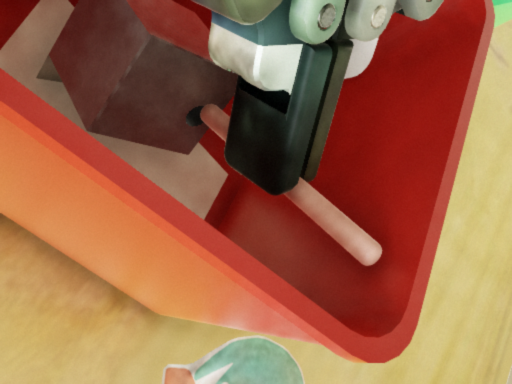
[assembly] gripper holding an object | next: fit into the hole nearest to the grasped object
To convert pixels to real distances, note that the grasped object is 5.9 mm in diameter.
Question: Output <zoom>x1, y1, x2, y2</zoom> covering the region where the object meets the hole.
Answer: <zoom>150, 40, 250, 140</zoom>
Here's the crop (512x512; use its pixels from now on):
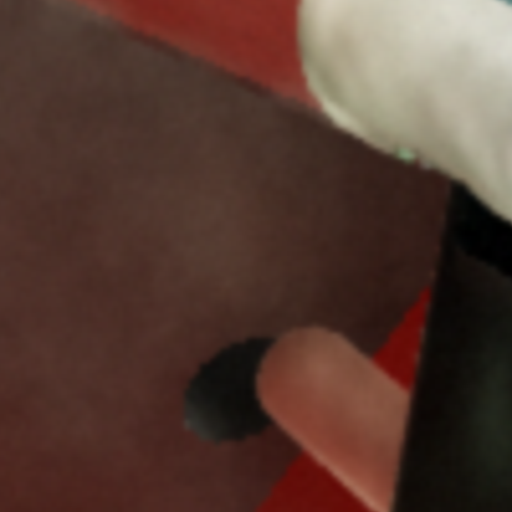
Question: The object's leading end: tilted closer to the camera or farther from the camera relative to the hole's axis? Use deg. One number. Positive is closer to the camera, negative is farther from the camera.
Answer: 0
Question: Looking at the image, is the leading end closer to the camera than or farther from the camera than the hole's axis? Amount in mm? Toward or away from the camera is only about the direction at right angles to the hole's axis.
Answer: closer, 2.7 mm
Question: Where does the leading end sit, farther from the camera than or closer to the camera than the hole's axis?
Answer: closer
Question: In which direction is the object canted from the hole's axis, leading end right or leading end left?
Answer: left
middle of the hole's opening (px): (244, 390)
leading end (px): (286, 360)
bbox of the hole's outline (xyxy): [181, 337, 305, 442]
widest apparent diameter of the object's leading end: 103 px
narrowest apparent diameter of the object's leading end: 67 px
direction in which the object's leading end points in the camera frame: [-0.63, -0.59, 0.51]
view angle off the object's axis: 50 degrees
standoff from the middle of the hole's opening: 2.2 mm
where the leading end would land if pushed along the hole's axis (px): (269, 335)
